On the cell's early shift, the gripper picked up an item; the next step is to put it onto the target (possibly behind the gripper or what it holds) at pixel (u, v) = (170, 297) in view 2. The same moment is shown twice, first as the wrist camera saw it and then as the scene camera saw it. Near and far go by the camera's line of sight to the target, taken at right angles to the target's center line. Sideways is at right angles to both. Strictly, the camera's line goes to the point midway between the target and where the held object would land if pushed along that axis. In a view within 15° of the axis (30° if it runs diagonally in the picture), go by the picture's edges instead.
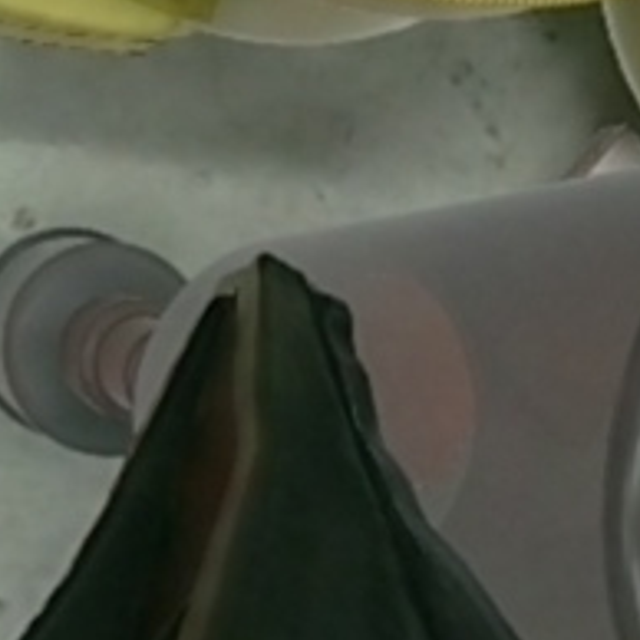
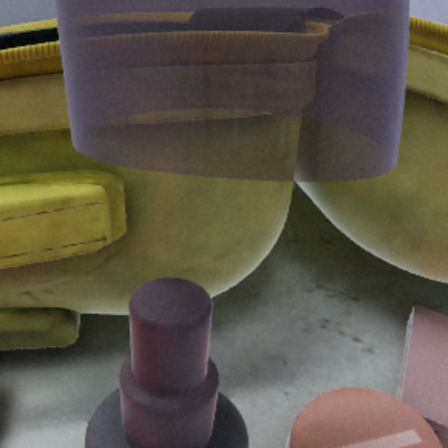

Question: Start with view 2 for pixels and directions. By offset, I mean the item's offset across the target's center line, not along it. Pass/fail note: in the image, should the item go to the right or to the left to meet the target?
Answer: To the left
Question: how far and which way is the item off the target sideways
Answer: 10 mm right
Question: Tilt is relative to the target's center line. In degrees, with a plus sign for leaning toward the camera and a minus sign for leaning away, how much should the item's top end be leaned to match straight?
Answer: +4°
